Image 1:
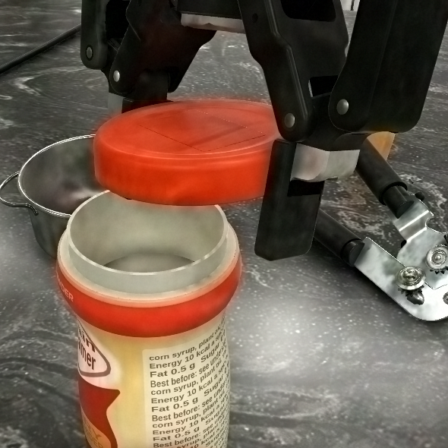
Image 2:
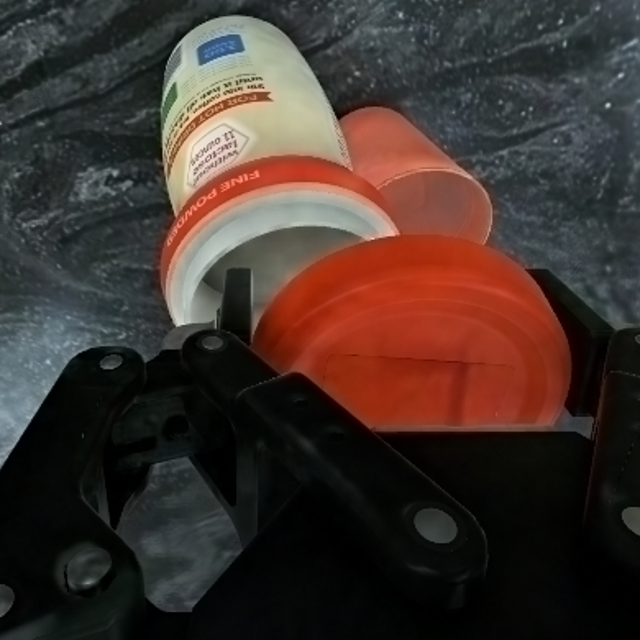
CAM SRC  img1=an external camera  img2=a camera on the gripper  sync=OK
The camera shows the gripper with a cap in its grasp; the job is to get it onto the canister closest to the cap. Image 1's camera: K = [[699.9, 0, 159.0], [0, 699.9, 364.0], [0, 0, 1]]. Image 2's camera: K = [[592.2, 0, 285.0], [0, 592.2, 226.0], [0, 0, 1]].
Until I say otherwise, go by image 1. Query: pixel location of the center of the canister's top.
(147, 224)
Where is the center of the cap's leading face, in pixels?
(199, 165)
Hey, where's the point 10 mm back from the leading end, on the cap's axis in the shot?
(199, 137)
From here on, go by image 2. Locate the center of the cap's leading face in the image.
(399, 361)
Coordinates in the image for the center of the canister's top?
(295, 310)
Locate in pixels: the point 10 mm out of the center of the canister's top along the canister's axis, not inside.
(302, 335)
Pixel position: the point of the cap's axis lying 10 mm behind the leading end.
(407, 391)
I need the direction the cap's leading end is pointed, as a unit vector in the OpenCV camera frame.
[-0.03, -0.52, 0.86]
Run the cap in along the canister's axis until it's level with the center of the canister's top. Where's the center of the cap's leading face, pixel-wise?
(364, 279)
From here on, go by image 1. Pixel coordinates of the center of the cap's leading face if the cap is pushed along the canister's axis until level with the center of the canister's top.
(197, 237)
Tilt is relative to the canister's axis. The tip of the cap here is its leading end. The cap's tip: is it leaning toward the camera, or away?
toward
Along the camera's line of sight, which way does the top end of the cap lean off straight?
Away from the camera
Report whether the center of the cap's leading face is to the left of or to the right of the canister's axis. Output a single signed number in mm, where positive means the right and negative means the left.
20
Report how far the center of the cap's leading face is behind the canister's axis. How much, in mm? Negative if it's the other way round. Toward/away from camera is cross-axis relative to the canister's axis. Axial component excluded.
-9
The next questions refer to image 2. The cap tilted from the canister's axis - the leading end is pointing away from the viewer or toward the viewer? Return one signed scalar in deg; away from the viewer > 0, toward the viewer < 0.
7
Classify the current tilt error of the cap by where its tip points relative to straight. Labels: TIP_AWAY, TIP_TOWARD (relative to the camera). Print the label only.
TIP_AWAY
